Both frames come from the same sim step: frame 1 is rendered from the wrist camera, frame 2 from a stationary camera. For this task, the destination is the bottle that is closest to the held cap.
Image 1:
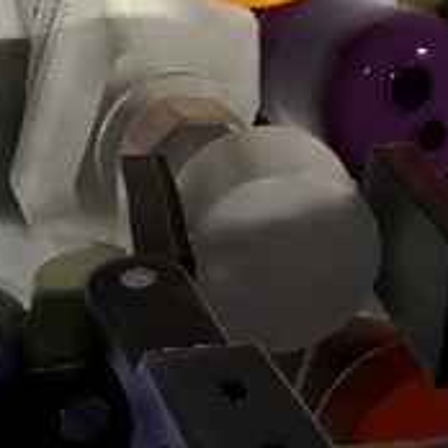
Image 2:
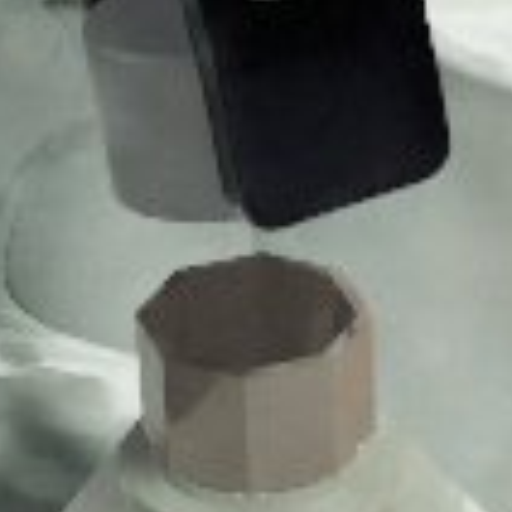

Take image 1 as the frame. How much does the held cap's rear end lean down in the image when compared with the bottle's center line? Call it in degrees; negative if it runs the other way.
5
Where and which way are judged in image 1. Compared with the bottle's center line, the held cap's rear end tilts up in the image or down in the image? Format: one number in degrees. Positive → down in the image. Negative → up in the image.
5
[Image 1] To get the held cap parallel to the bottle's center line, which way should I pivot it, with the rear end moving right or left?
right
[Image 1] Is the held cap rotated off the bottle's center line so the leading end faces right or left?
right
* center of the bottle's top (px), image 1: (206, 182)
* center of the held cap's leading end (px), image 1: (259, 215)
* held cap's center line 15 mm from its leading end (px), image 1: (278, 259)
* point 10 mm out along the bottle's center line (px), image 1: (225, 200)
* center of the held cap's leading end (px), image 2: (256, 159)
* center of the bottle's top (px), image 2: (252, 312)
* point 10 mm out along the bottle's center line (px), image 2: (247, 231)
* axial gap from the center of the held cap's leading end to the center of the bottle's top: 0.0197 m
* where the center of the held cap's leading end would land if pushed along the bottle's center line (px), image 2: (265, 322)
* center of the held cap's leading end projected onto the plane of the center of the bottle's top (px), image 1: (219, 177)
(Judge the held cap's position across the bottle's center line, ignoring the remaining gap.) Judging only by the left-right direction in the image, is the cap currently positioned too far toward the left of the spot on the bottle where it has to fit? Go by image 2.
No
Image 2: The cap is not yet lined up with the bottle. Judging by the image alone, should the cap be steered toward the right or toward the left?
Toward the left
